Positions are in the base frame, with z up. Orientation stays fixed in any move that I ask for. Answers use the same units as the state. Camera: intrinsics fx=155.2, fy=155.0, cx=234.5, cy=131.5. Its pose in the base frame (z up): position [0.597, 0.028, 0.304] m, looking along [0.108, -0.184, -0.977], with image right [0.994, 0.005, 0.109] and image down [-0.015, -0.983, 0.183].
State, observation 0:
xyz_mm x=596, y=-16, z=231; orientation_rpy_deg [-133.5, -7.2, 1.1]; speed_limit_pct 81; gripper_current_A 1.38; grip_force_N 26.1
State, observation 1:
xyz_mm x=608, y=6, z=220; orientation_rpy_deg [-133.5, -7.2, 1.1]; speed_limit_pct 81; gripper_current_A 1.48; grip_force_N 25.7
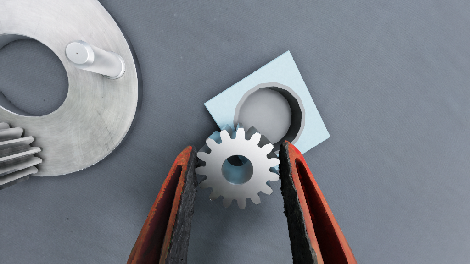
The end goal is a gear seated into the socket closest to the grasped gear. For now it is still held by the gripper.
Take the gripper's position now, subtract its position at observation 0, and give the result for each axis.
x=12, y=22, z=-11
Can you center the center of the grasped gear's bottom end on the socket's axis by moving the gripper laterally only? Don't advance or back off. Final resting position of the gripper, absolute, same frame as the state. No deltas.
x=631, y=28, z=220
